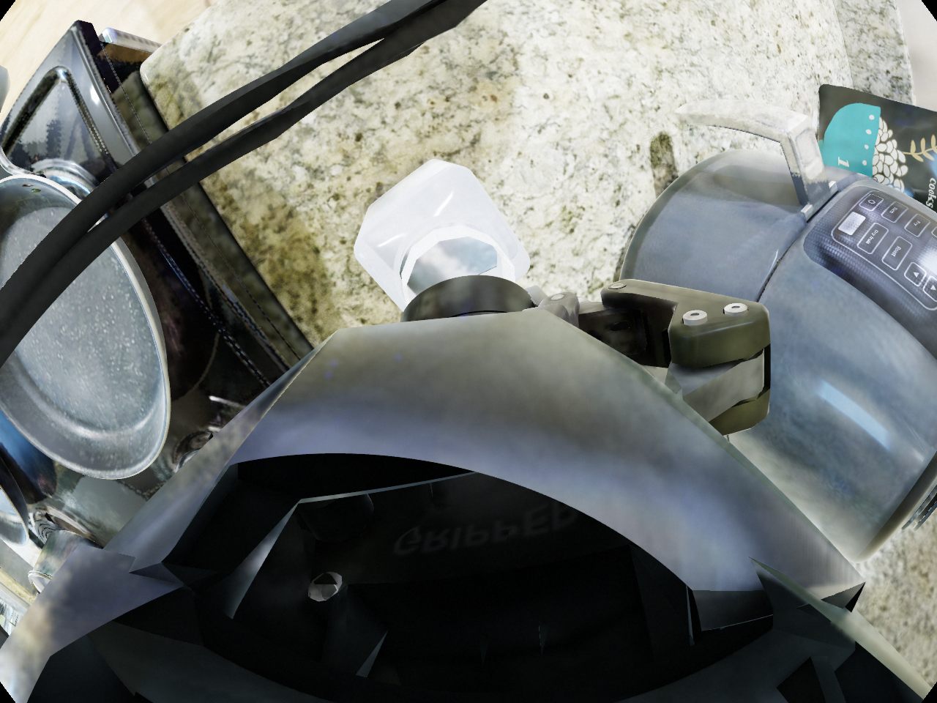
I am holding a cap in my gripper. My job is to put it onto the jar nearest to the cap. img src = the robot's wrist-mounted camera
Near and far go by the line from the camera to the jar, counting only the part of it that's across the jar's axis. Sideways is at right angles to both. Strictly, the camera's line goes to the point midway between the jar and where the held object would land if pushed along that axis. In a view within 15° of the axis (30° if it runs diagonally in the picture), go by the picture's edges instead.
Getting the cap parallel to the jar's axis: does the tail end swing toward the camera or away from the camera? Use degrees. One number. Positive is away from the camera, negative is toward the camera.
-23
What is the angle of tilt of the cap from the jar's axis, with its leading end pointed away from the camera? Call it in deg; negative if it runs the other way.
-23
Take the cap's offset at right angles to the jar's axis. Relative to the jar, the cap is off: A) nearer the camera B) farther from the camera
B
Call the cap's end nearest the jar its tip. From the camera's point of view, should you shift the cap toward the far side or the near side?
The near side
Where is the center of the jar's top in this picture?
(460, 289)
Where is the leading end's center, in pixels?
(468, 323)
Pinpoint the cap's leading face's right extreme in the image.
(534, 304)
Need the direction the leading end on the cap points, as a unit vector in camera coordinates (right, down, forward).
[-0.14, -0.82, 0.56]
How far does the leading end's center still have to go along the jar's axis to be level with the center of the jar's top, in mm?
12.4 mm
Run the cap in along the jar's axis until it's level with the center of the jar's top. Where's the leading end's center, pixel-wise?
(462, 310)
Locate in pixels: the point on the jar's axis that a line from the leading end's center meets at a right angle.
(466, 300)
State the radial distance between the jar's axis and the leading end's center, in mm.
9.5 mm
